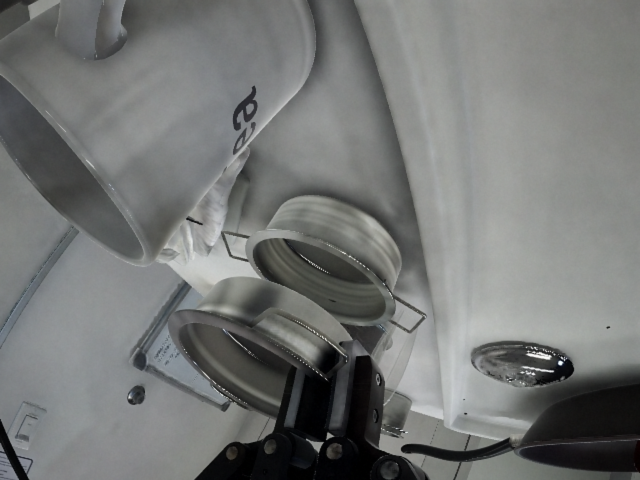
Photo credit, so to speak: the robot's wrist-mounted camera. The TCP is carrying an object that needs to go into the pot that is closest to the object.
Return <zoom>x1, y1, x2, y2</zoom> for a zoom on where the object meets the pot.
<zoom>170, 80, 520, 430</zoom>
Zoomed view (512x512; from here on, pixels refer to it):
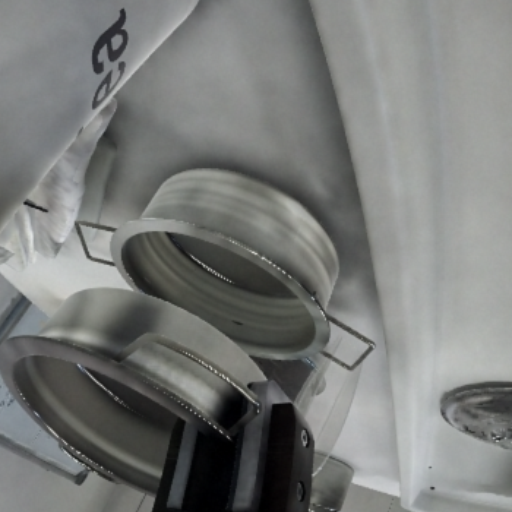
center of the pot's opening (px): (213, 301)
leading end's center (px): (162, 373)
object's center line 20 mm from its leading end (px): (136, 418)
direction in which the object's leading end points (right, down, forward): [0.37, -0.60, 0.71]
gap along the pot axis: 40 mm
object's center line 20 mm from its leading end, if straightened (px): (136, 423)
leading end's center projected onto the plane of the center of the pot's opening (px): (210, 282)
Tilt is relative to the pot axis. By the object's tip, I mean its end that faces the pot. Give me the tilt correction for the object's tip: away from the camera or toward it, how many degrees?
Toward the camera, 15°
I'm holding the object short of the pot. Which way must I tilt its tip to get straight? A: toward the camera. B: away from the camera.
A
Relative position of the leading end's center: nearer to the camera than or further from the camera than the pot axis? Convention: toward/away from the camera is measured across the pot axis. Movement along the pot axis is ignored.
nearer
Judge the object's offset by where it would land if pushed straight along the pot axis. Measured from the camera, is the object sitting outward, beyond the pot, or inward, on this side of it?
Inward
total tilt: 15°
